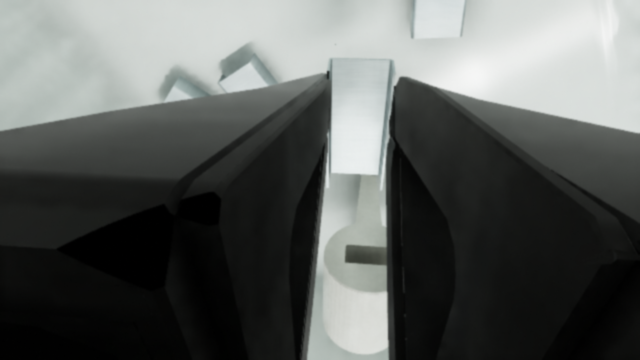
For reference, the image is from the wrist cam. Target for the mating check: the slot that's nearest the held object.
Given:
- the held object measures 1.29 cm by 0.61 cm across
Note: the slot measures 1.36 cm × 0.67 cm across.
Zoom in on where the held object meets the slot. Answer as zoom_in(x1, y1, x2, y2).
zoom_in(210, 10, 540, 340)
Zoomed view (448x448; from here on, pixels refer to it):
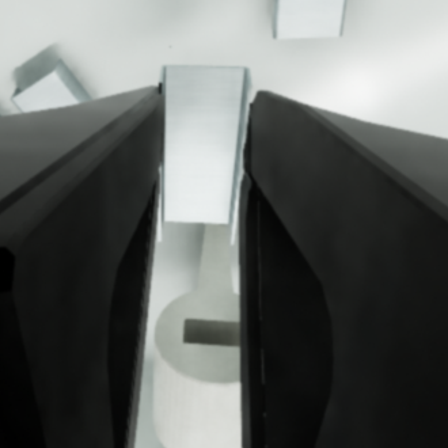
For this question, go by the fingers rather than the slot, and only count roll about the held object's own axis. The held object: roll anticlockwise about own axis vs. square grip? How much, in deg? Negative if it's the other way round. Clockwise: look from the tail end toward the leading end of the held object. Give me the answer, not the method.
0
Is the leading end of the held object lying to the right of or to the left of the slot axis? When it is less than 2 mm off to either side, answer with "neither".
Left
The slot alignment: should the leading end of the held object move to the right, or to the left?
Right
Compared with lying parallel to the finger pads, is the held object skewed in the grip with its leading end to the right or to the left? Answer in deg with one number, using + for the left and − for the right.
0
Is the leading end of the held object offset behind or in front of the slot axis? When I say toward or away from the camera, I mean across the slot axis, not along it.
In front
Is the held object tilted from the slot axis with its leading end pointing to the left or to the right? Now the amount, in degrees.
Right, 1°
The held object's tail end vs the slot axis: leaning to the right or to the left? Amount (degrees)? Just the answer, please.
Left, 1°
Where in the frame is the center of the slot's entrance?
x=215, y=332
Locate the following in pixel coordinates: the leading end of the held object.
x=196, y=231
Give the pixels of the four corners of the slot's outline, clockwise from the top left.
x=184, y=318, x=247, y=322, x=249, y=347, x=183, y=342
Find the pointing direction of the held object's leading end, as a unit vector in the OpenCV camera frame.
[0.01, 0.77, 0.64]
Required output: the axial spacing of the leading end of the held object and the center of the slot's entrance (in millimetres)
29 mm
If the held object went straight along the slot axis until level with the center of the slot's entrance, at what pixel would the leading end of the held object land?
x=187, y=337
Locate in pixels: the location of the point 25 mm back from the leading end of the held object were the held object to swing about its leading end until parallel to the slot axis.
x=205, y=102
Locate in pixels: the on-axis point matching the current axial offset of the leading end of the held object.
x=228, y=226
